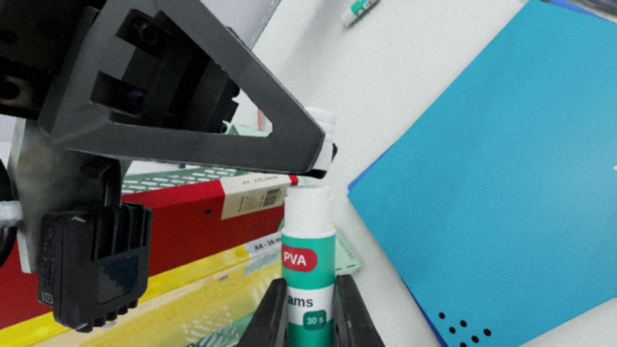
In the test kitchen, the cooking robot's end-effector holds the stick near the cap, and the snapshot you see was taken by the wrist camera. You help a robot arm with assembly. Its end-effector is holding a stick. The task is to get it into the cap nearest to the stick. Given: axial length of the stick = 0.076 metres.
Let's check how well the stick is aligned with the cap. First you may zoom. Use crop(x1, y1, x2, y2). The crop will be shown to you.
crop(220, 127, 440, 347)
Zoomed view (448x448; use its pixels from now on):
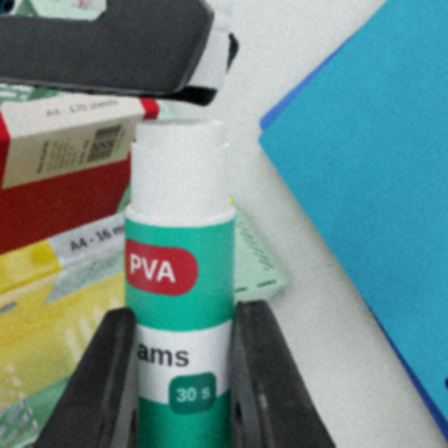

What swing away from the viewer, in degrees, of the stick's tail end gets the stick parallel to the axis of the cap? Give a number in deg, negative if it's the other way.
0

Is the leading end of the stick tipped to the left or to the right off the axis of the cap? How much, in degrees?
Left, 6 degrees
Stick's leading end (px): (180, 121)
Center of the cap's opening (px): (169, 82)
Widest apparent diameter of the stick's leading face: 90 px
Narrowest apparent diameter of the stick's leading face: 5 px
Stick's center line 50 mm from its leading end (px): (178, 404)
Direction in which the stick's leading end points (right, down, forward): [0.01, -1.00, -0.01]
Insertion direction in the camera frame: [0.12, -0.99, 0.00]
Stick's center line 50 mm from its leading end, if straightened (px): (146, 403)
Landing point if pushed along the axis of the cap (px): (185, 84)
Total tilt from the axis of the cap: 6 degrees
